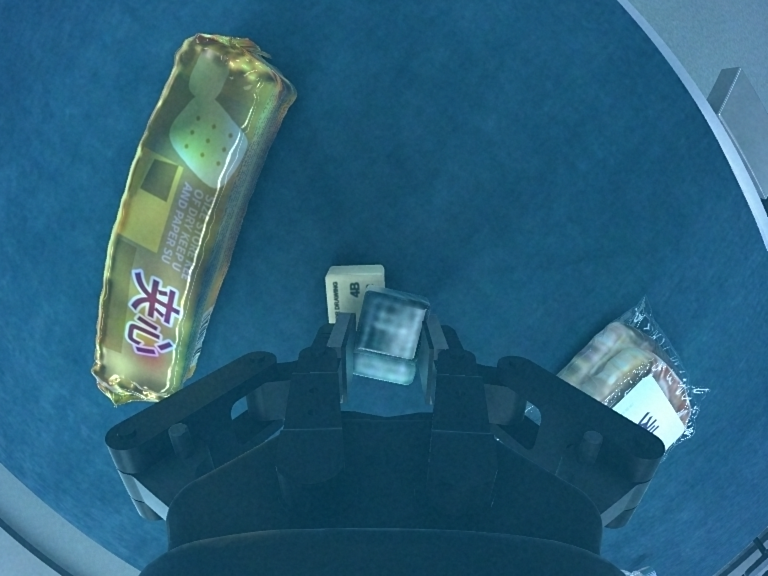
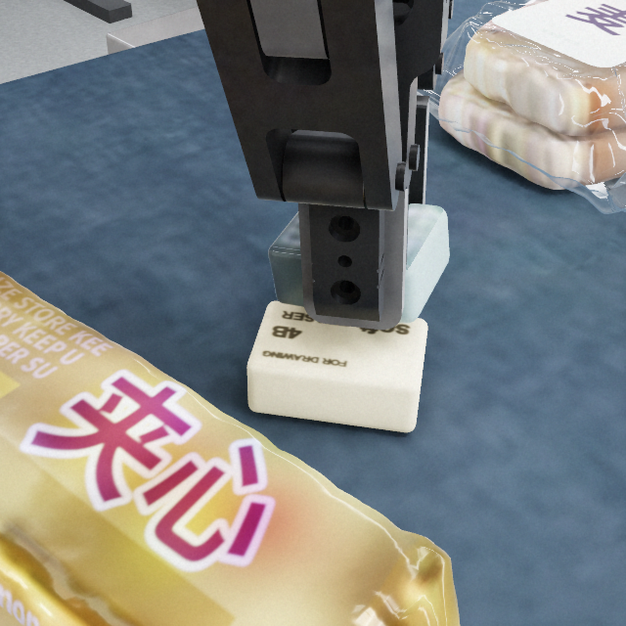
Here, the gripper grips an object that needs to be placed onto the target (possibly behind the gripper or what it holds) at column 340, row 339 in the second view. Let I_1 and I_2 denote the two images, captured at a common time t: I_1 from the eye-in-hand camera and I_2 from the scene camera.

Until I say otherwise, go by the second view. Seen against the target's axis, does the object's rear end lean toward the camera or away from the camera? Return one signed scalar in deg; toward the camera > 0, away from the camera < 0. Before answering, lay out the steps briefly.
If it were straight, the object would be seen about 54° from end-on
It's seen about 55° from end-on
Its rear end leans 55 - 54 = 1° away from the camera, so its leading end points toward the camera
Answer: -1
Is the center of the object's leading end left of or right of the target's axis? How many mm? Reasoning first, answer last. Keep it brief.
Leading end at [363, 284], target at [340, 339]
Gap along the axis ≈ 6.1 mm
Pushed straight on, it lands at [362, 303]
Its miss has a component of 20.2 px right
Scale that way ≈ 4.15 px/mm
Offset = 20.2 / 4.15 = 4.9 mm
Answer: Right, 4.9 mm
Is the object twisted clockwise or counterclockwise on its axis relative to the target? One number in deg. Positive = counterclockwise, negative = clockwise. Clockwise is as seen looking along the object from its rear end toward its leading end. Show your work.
Across its leading end, its midline runs from [298, 274] to [433, 294]
Matched to the target, that would run from [293, 284] to [437, 283]
So it's rolled about 14° clockwise
Answer: -14
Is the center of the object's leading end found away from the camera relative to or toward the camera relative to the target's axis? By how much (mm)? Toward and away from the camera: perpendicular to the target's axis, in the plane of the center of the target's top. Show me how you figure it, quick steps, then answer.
The second view: leading end at [363, 284], target at [340, 339]
The first view: leading end at [388, 328], target at [356, 316]
Let g be the gap along the axis, d the offset away from the second view's camera, and s the offset to the right in the second view
s ≈ 4.9 mm
In the second view it looks 13.7 mm out along the axis: 0.77 g + 0.64 d - 0.01 s = 13.7
In the first view it looks 14.9 mm across the axis (right is positive): 0.95 d + 0.3 s = 14.9
Solving: g = 6.1 mm, d = 14.1 mm
Answer: Away, 14.1 mm
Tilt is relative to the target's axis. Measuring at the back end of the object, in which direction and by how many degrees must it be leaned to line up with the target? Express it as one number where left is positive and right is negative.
-9°
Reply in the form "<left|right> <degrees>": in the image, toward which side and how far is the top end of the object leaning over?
left 9
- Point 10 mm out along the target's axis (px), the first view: [354, 326]
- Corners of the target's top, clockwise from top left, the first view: [324, 275], [383, 274], [385, 354], [331, 355]
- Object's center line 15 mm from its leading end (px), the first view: [389, 339]
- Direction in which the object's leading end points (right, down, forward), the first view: [0.01, -0.18, 0.98]
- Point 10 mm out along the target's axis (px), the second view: [341, 305]
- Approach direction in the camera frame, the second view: [-0.02, 0.78, 0.62]
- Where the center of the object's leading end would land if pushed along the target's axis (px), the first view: [388, 322]
